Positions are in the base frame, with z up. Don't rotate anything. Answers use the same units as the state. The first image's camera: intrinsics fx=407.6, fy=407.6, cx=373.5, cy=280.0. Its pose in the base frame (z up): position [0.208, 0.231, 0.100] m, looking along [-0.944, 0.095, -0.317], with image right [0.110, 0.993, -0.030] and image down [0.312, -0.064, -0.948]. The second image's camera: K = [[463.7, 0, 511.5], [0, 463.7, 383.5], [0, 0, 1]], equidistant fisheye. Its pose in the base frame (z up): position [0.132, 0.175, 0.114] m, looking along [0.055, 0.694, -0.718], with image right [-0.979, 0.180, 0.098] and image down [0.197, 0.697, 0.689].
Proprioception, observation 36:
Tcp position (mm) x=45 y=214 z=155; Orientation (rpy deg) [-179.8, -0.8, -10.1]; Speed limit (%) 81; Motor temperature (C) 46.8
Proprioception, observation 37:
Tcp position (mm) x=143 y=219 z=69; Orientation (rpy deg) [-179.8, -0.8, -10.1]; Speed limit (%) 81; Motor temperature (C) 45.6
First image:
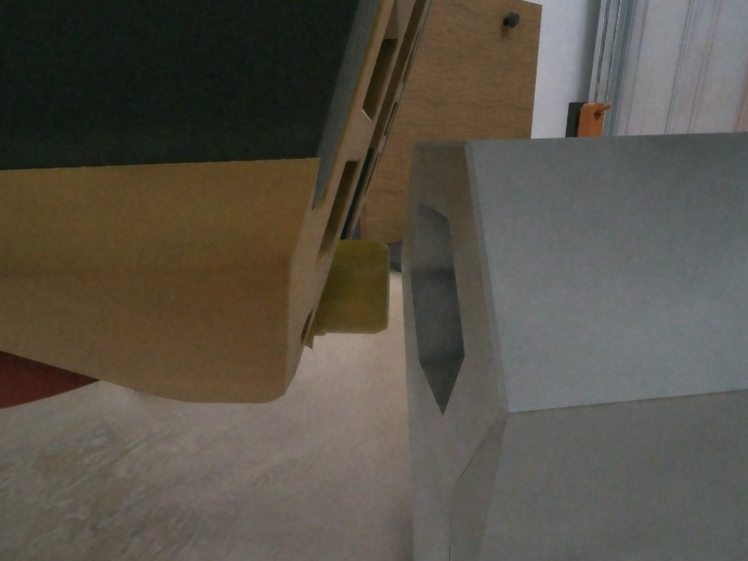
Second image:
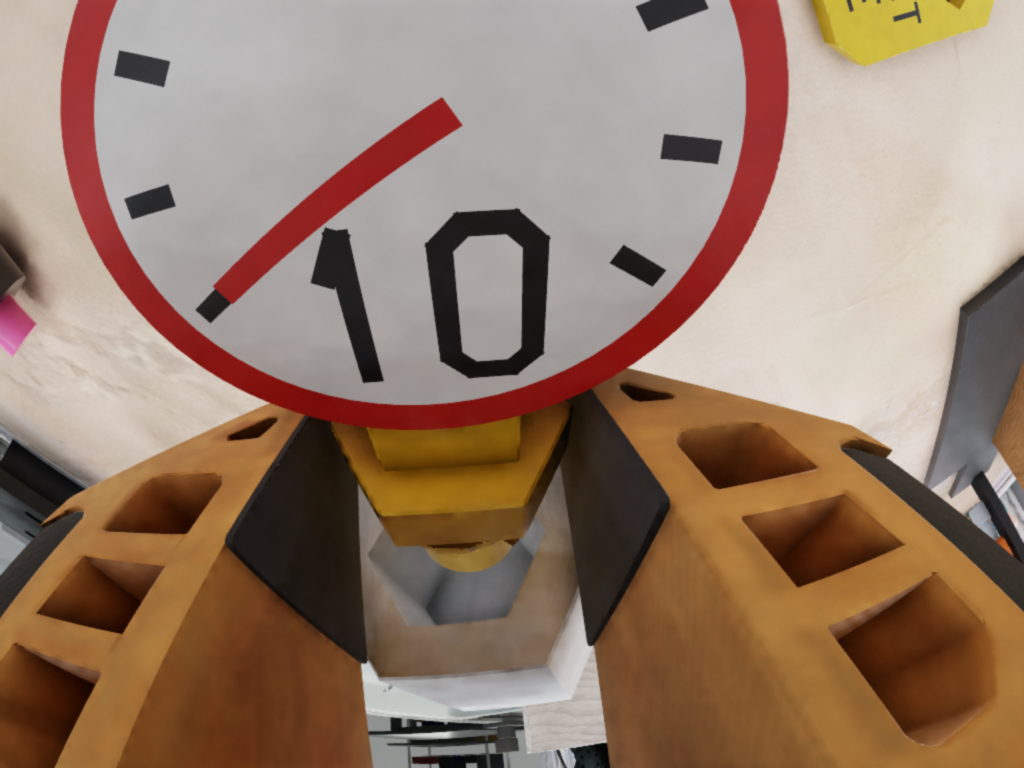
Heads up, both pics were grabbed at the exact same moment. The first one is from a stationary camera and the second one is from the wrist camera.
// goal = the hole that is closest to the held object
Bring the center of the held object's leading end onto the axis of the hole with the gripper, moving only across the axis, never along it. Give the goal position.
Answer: x=147 y=219 z=68

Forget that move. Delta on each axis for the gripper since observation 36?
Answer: x=98 y=5 z=-86

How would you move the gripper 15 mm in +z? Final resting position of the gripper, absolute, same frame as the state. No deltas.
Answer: x=143 y=219 z=84
